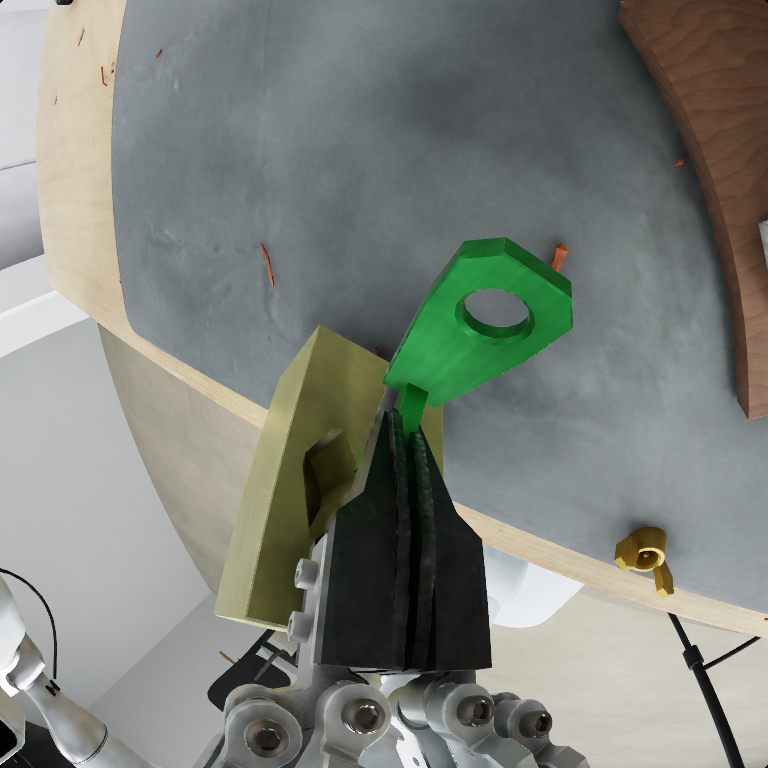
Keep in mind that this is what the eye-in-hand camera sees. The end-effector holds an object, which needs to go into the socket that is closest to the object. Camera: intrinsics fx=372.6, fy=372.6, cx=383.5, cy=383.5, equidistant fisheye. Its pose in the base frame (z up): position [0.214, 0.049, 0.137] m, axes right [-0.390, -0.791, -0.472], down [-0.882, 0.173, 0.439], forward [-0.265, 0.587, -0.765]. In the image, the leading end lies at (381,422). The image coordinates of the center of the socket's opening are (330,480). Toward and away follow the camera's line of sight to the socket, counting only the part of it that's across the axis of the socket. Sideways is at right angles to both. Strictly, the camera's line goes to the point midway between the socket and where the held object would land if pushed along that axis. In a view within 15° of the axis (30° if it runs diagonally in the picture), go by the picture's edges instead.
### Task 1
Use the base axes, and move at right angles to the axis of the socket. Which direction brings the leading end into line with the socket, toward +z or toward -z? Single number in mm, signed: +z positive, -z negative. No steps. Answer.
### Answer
21.3

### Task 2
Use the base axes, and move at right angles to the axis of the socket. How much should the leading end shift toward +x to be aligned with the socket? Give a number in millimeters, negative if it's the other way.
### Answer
-1.8

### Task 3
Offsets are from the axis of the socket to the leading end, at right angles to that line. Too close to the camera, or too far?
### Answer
Too far.

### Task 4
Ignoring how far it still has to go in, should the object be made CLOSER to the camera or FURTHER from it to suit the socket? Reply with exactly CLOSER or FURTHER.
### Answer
CLOSER

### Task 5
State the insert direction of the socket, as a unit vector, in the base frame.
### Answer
[-0.39, 0.92, 0.00]

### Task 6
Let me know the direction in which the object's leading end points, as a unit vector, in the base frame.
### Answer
[-0.43, 0.84, -0.33]

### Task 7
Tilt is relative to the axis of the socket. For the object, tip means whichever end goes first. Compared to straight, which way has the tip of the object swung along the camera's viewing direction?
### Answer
Away from the camera

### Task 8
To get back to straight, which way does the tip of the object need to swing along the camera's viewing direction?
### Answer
Toward the camera

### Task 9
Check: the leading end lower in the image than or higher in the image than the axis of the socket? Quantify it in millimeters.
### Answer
higher, 5.1 mm

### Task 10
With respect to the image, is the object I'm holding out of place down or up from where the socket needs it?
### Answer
up

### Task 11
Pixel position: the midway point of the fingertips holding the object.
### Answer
(396,413)

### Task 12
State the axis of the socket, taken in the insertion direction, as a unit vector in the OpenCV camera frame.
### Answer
[-0.57, 0.51, 0.64]

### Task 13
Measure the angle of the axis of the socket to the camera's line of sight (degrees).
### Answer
34.2 degrees

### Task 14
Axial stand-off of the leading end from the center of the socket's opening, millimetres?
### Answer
10.6 mm

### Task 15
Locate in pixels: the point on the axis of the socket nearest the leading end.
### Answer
(348,468)

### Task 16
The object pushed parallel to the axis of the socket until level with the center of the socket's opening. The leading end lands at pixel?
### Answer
(363,436)
